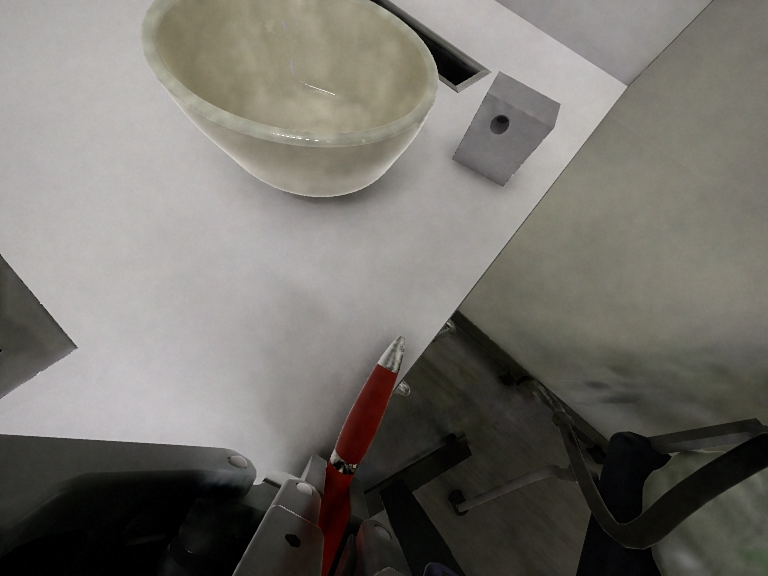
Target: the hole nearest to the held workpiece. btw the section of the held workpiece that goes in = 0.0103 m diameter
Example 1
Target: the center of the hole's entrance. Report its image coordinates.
[499, 125]
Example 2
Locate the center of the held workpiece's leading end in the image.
[402, 337]
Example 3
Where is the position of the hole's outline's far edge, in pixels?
[495, 134]
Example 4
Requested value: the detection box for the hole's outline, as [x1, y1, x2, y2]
[490, 114, 509, 134]
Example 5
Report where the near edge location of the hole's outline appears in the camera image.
[503, 115]
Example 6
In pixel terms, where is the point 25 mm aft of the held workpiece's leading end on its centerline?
[377, 391]
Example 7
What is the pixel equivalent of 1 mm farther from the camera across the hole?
1.7
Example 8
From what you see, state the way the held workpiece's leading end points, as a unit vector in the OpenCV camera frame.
[0.44, -0.87, 0.20]
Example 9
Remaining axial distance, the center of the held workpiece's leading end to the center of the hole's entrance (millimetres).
159 mm
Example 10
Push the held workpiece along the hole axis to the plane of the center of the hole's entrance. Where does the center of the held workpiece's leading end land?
[491, 143]
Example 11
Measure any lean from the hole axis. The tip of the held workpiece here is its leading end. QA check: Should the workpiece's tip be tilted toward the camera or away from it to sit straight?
The tip should be tilted 12.4° away from the camera.
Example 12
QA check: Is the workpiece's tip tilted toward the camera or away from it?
The tip is tilted 12.4° toward the camera.
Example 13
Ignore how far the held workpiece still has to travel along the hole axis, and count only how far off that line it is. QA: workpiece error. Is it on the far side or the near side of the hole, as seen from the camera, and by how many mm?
Far side, 12 mm
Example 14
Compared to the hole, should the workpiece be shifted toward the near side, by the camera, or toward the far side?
Toward the near side, 12 mm.
